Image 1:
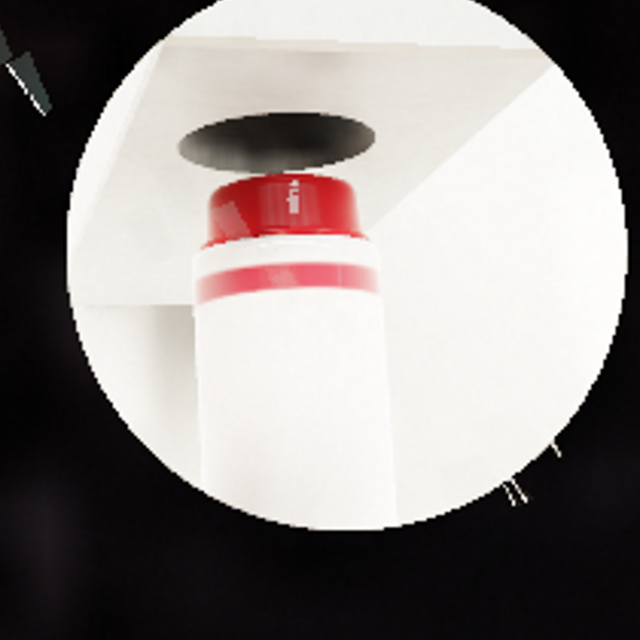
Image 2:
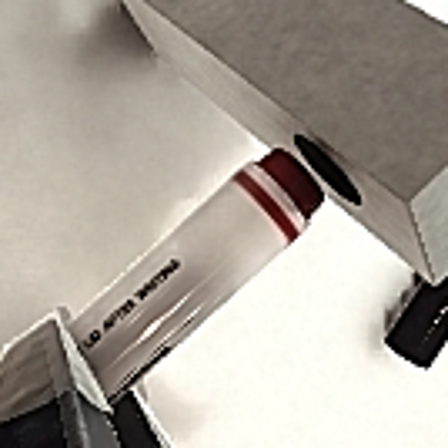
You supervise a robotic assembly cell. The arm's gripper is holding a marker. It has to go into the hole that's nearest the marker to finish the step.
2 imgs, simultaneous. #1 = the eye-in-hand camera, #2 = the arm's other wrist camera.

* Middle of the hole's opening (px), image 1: (277, 144)
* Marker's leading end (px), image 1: (282, 189)
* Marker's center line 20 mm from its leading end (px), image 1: (296, 428)
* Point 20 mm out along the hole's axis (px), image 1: (293, 387)
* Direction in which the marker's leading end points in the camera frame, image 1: [-0.07, -0.98, 0.20]
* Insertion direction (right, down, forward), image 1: [-0.08, -0.97, 0.22]
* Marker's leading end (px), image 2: (303, 173)
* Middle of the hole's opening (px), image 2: (326, 169)
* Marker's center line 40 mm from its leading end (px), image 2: (127, 332)
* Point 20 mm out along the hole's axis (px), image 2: (239, 251)
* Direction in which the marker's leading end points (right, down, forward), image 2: [0.75, -0.66, 0.04]
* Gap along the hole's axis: 2.8 mm
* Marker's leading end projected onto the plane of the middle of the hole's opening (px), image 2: (315, 162)
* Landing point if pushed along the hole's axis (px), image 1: (280, 156)

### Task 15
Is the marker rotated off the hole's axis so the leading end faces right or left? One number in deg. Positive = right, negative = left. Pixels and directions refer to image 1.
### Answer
+0.5

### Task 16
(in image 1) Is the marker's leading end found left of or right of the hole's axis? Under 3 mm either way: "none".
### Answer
none

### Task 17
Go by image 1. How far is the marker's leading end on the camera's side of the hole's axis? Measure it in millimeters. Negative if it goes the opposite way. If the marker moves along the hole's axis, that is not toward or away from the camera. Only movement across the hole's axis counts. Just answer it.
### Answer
-3.4

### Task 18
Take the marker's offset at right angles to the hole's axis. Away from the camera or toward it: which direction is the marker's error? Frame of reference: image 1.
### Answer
Away from the camera.

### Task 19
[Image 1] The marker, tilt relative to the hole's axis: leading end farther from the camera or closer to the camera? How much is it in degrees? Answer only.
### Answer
Closer, 1.2 degrees
